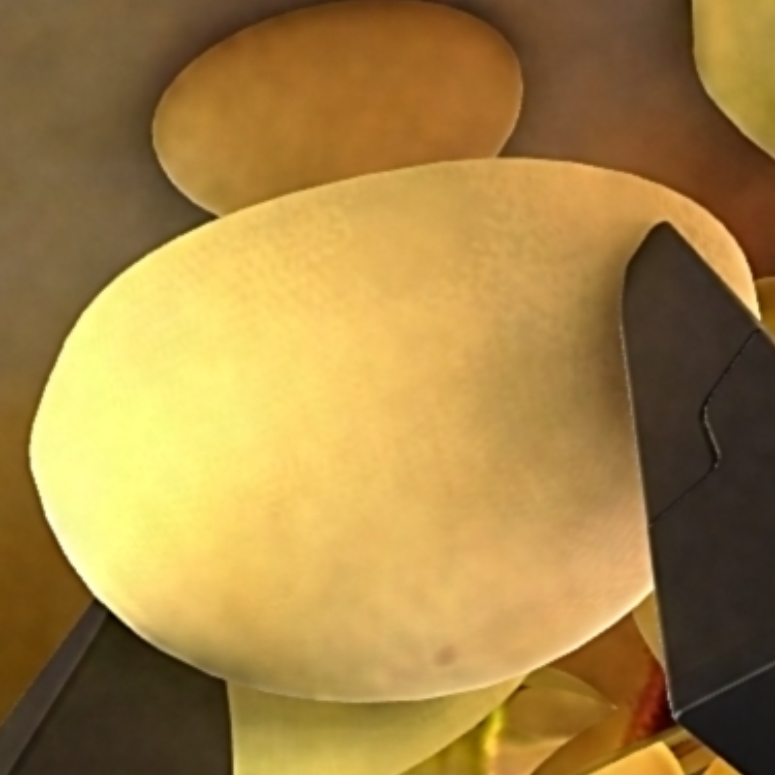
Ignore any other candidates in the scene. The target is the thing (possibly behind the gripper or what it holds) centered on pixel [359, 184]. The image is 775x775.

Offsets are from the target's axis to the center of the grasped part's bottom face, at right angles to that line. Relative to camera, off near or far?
Near
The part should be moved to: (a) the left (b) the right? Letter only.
b
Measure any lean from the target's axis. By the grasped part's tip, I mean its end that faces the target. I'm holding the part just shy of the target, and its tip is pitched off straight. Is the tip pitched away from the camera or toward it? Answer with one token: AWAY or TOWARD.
TOWARD
